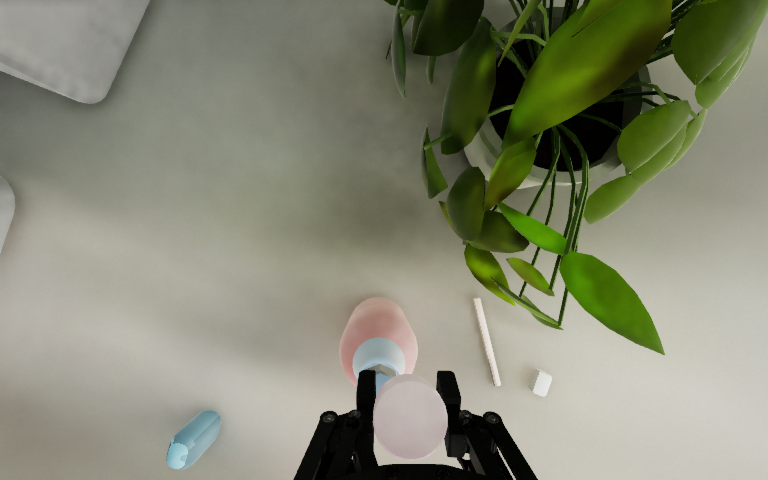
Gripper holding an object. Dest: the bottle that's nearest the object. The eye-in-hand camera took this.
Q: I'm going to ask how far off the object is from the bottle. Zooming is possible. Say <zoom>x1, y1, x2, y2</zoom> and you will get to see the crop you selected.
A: <zoom>320, 290, 480, 450</zoom>
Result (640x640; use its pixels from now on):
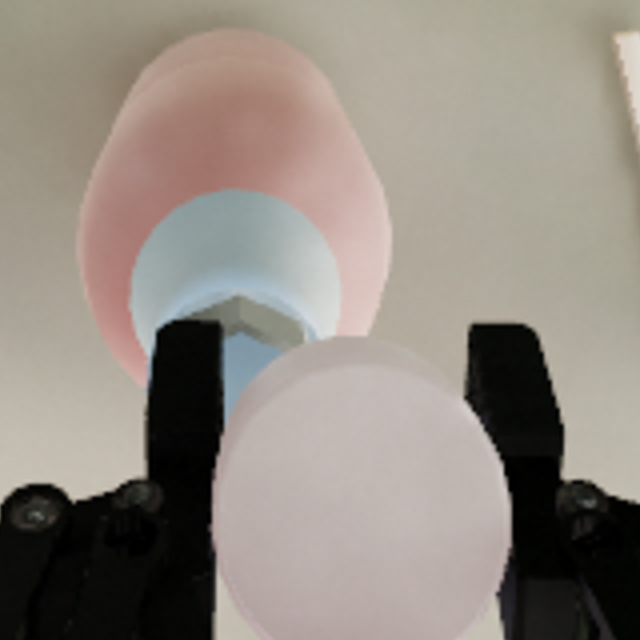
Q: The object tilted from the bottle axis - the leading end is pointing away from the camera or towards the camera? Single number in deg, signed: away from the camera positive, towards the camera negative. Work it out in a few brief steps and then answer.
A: Leading end at [351, 478]
10 mm back along its center line: [357, 502]
If it were straight, that would be at [360, 518]
The difference has a component of 15.5 px towards the camera
At about 9.98 px/mm, that's 15.5 / 9.98 = 1.6 mm
Its rear end leans asin(1.6 / 10) = 9° that way, so its leading end points away from the camera
Final answer: 9
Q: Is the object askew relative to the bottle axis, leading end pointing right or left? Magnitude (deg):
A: 0°
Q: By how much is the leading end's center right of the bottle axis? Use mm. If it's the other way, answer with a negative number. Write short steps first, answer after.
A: Leading end at [351, 478], bottle at [238, 417]
Gap along the axis ≈ 32.3 mm
Pushed straight on, it lands at [330, 378]
Its miss has a component of 95.6 px right
Scale that way ≈ 7.59 px/mm
Offset = 95.6 / 7.59 = 12.6 mm
Final answer: 12.6
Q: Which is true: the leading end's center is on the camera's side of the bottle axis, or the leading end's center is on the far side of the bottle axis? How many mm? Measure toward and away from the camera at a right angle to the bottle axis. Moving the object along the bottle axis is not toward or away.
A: 3.4 mm to the camera's side
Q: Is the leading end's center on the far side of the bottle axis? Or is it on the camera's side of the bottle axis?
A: camera's side
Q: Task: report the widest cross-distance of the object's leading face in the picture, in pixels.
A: 295
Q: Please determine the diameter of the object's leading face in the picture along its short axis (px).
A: 272
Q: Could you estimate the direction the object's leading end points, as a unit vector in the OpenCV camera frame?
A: [0.00, 0.21, 0.98]
